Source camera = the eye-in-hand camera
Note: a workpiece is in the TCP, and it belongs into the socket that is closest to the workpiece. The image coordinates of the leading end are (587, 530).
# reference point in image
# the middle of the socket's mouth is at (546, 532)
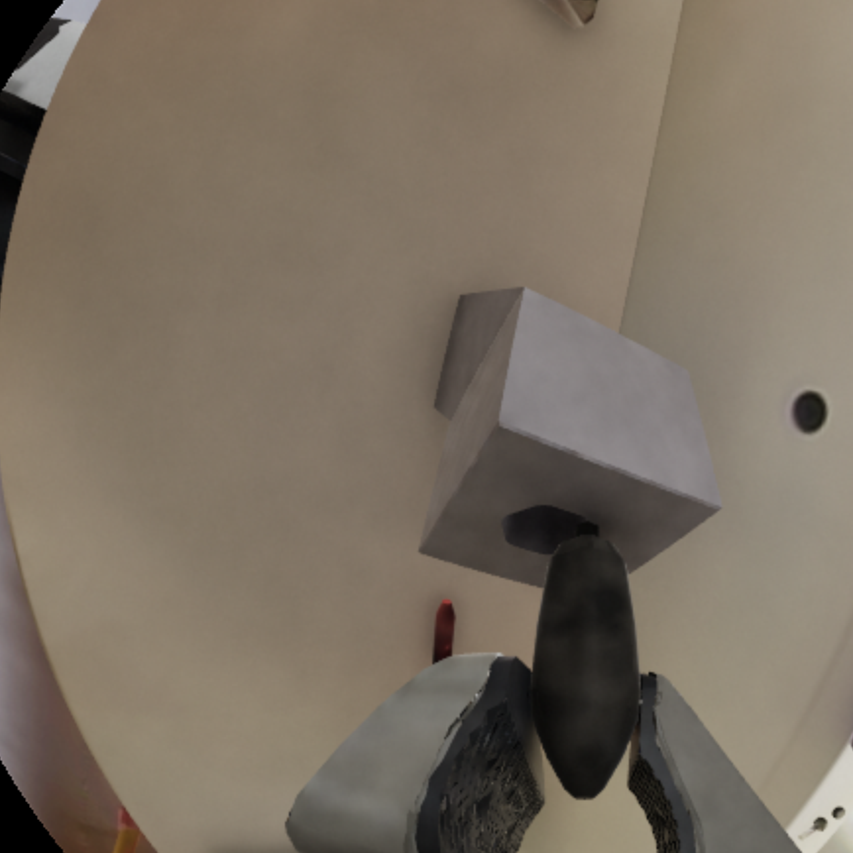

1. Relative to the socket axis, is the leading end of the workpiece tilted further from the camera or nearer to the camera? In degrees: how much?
further, 10 deg

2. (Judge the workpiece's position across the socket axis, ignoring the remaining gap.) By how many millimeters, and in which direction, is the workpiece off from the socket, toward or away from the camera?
3 mm toward the camera

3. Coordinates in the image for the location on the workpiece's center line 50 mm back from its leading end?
(584, 757)

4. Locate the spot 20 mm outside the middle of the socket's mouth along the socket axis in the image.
(542, 614)

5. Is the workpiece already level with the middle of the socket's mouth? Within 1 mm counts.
yes

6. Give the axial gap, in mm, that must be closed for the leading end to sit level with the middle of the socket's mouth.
1 mm

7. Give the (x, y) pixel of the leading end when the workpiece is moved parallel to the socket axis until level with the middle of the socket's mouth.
(587, 526)
